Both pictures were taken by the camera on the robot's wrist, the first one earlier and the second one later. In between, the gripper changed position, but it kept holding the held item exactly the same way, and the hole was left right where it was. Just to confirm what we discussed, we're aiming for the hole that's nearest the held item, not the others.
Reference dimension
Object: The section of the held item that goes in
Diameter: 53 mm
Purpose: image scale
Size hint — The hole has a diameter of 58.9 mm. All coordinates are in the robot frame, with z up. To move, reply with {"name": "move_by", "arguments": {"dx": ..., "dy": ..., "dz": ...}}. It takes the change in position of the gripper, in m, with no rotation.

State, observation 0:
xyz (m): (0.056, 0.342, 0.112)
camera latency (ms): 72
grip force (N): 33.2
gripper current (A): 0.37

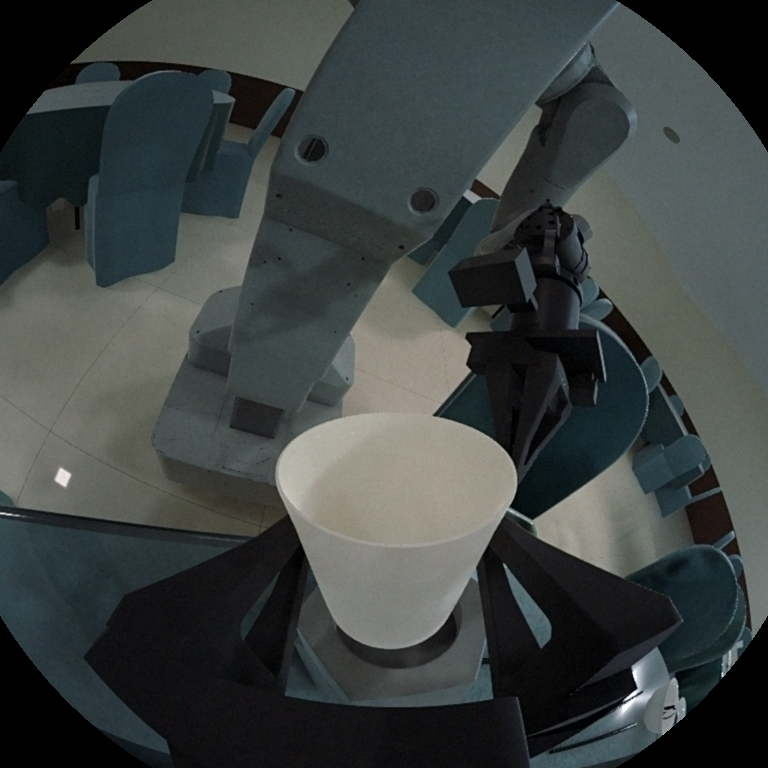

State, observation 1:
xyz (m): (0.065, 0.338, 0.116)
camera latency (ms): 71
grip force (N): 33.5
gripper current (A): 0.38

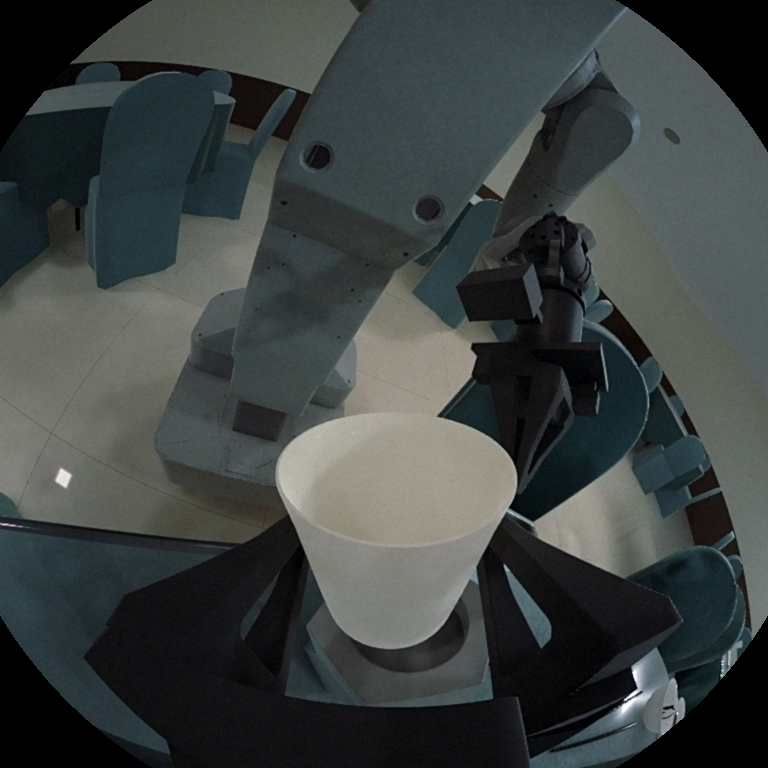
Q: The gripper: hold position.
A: {"name": "move_by", "arguments": {"dx": 0.000, "dy": 0.000, "dz": 0.000}}
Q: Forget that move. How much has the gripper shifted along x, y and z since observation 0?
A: (0.009, -0.004, 0.004)
